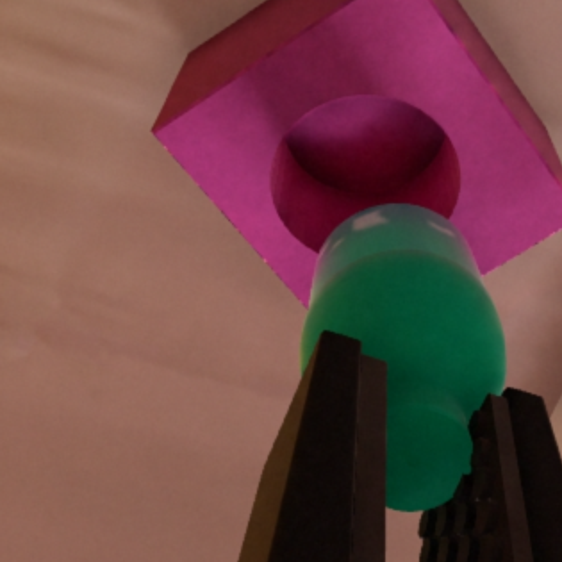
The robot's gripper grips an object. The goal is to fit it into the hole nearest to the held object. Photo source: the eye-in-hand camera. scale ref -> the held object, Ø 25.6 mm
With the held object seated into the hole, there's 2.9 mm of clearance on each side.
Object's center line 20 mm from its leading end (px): (402, 351)
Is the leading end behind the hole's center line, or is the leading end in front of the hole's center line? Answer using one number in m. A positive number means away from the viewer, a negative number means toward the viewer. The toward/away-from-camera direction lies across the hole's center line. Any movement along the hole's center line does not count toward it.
0.0039
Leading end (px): (395, 276)
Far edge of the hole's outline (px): (369, 264)
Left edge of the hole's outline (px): (269, 186)
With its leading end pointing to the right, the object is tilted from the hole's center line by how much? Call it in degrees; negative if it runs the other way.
-1
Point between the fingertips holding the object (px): (401, 457)
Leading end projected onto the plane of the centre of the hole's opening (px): (390, 201)
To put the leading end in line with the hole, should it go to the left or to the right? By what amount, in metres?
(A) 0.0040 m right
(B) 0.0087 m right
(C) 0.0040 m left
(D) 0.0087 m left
C
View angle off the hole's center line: 28 degrees
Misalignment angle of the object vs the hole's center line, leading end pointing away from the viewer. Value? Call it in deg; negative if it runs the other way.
6
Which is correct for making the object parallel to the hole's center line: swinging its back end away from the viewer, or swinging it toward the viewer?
Away
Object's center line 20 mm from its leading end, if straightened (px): (400, 367)
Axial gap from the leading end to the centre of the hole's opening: 0.0218 m
